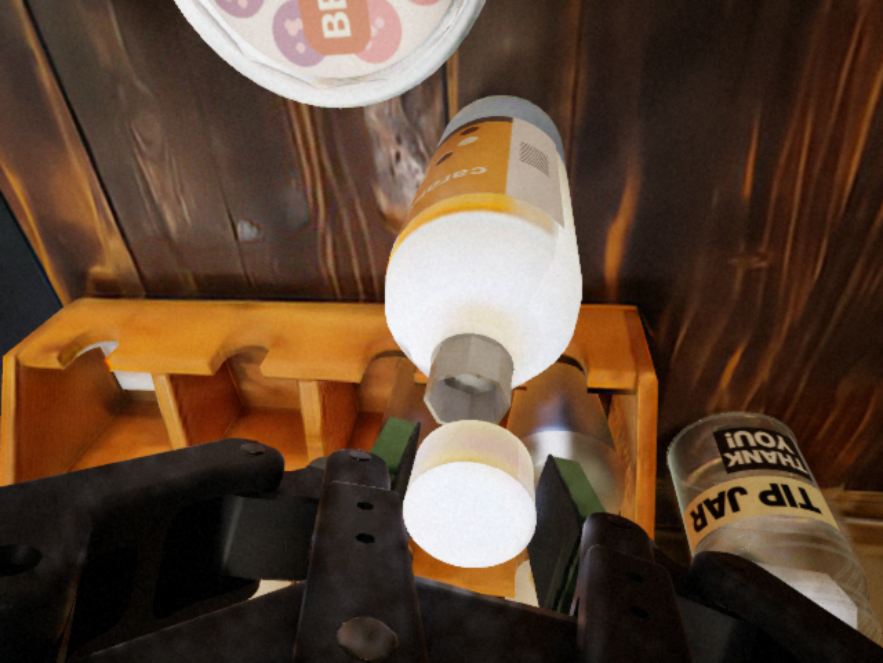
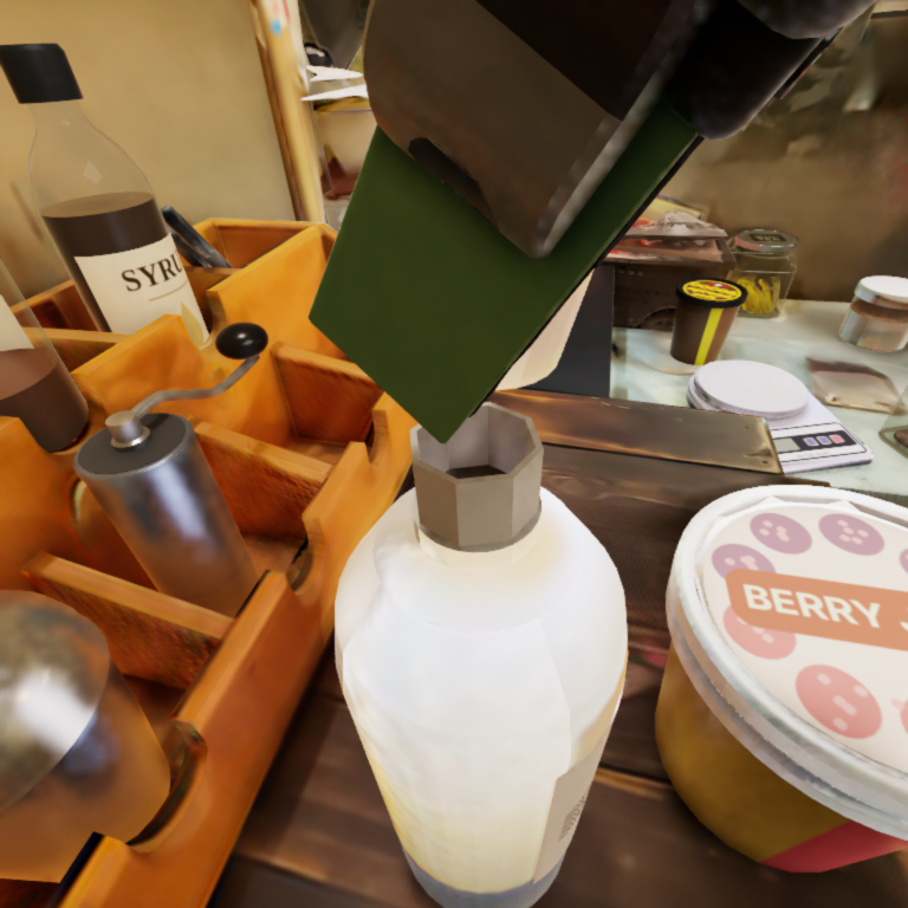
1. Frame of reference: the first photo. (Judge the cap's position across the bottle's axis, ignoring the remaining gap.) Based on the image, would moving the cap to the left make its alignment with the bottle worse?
No

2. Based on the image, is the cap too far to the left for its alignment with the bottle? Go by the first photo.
No

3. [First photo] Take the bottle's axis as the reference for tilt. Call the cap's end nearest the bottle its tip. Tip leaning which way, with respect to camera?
Away from the camera.

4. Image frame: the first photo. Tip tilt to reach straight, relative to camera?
14° toward the camera.
